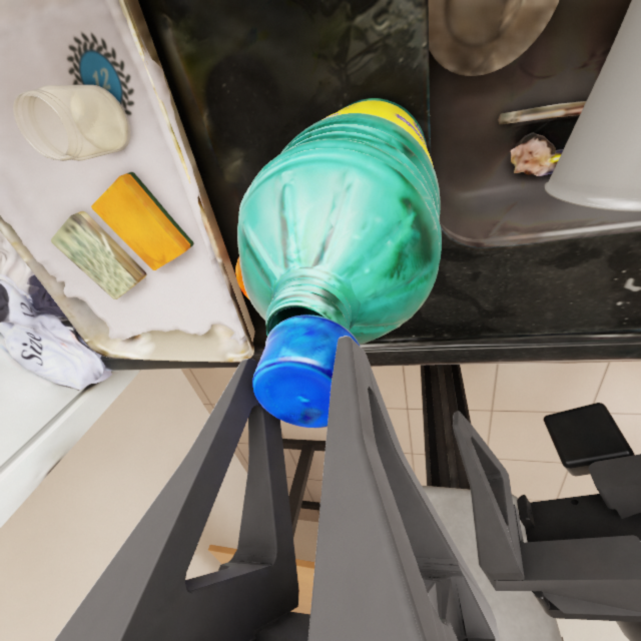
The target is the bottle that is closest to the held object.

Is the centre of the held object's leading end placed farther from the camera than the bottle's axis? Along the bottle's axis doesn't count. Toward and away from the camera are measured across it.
Yes
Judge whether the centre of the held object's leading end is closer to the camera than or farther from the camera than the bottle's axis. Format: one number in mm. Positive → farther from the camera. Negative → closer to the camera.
4.2
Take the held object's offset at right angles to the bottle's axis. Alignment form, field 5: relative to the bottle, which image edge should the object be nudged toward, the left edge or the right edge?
Left edge
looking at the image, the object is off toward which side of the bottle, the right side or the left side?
the right side
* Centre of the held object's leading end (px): (314, 353)
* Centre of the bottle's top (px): (302, 336)
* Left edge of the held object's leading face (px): (268, 337)
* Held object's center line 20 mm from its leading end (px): (301, 397)
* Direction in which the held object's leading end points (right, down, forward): [0.19, -0.59, 0.78]
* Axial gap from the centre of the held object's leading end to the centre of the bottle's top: 1.7 mm
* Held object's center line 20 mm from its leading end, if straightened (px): (300, 397)
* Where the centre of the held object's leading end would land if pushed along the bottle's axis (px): (315, 350)
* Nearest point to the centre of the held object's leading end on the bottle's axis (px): (301, 339)
